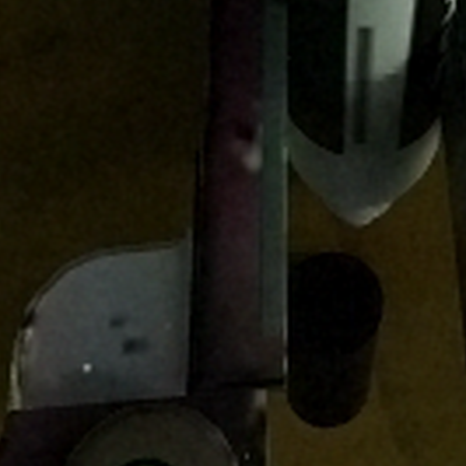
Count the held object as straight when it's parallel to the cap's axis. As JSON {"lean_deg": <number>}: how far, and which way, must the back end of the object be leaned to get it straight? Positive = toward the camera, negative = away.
{"lean_deg": -8}
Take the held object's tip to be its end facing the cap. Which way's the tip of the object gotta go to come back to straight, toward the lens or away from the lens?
Toward
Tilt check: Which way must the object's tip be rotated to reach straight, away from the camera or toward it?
The tip must be rotated 8° toward the camera.
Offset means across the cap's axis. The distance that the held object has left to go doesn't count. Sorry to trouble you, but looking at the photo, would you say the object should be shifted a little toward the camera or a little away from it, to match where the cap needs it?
toward
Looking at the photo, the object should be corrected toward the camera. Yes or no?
Yes
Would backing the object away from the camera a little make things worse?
Yes
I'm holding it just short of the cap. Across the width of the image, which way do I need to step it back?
To the left.
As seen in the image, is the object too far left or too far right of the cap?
Too far right
